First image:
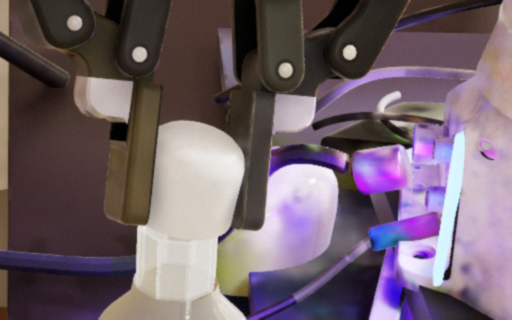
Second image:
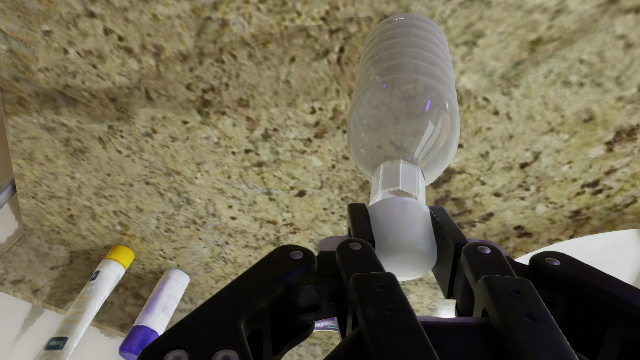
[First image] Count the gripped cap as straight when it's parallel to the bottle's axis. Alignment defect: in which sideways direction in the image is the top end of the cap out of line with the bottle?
Right
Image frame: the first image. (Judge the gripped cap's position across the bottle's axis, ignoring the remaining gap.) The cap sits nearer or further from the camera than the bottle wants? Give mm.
Nearer, 1.9 mm.
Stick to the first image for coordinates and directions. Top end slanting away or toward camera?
toward
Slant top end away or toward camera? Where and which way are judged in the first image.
away
